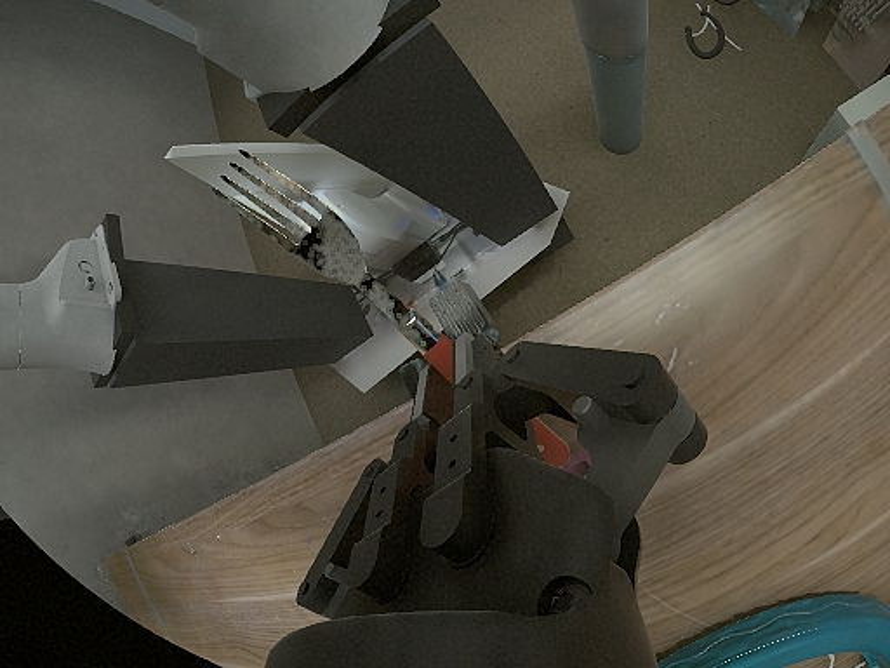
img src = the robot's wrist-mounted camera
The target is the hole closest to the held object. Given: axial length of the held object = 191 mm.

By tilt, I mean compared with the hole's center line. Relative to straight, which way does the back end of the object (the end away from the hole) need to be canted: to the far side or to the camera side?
Far side

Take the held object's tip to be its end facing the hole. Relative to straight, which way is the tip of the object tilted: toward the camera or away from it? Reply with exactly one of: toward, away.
away

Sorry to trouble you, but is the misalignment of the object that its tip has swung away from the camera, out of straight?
Yes
